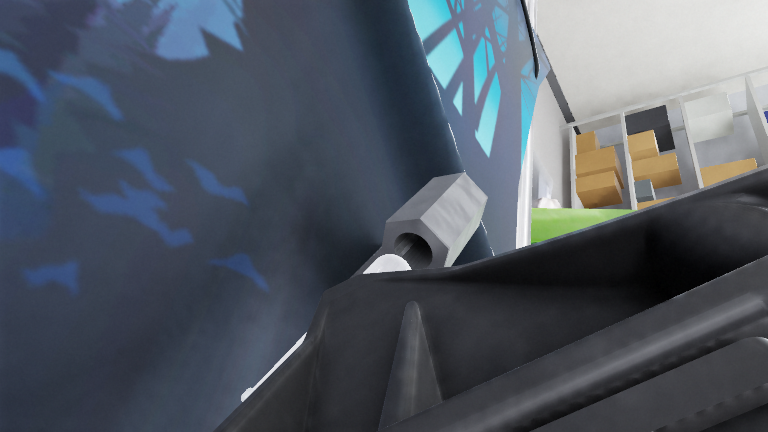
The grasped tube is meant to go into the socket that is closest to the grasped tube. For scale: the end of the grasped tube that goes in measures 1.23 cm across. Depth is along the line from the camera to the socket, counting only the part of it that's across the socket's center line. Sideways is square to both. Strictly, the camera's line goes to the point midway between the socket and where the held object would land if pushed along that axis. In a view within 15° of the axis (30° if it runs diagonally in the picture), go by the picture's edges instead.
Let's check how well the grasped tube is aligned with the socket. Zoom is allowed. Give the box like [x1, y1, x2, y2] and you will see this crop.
[350, 200, 450, 300]
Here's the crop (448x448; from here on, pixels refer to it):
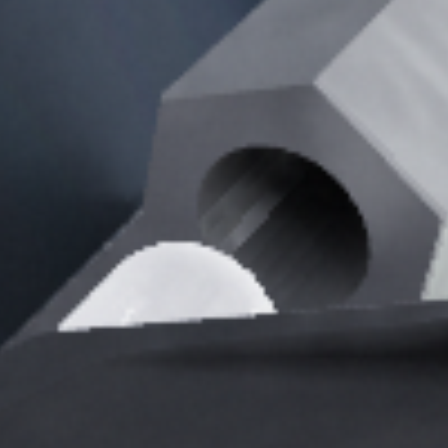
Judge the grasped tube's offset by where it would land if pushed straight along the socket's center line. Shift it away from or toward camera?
Away
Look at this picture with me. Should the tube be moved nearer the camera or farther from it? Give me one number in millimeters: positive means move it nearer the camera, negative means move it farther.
-1.1 mm
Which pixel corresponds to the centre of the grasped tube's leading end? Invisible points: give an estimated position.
(233, 283)
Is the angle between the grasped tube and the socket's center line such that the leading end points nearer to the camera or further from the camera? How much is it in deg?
nearer, 15.0°
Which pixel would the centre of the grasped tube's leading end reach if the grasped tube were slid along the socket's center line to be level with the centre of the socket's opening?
(288, 220)
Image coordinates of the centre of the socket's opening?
(281, 230)
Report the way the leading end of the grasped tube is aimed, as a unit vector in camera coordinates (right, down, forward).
[0.59, -0.57, 0.58]
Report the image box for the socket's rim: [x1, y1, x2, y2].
[197, 145, 369, 311]
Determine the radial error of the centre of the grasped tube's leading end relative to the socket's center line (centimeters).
0.11 cm
